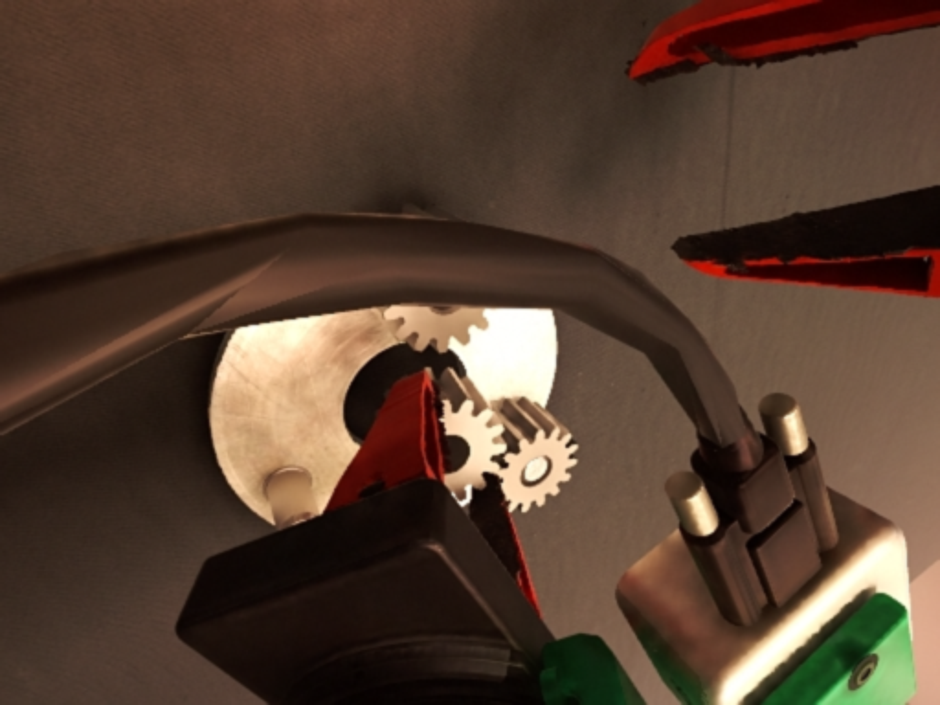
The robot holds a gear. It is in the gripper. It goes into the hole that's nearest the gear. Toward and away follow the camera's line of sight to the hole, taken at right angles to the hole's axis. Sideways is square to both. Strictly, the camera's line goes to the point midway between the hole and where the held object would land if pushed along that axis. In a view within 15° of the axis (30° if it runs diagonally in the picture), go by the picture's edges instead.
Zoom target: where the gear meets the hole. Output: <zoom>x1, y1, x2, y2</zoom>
<zoom>270, 270, 540, 540</zoom>
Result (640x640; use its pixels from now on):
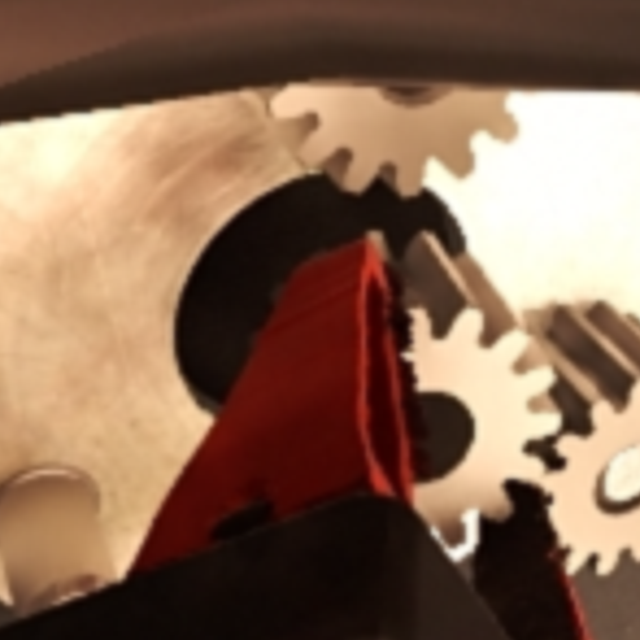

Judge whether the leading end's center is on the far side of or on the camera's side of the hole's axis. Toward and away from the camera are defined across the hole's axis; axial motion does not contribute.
Far side

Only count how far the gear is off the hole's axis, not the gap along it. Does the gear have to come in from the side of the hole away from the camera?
Yes

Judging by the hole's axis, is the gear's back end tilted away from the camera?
No

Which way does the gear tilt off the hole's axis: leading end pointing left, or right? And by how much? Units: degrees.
6° right

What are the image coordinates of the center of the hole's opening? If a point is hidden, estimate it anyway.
(329, 310)

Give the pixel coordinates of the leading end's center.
(380, 351)

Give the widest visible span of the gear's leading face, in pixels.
267

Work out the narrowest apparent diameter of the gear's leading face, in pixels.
226

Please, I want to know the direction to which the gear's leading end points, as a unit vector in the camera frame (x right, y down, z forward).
[-0.29, -0.37, 0.88]

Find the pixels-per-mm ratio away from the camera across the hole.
4.9

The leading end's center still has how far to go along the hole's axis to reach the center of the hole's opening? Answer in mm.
9.5 mm

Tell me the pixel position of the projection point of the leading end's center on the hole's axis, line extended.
(352, 341)

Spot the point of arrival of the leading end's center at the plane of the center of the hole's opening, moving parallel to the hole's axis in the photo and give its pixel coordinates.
(357, 320)
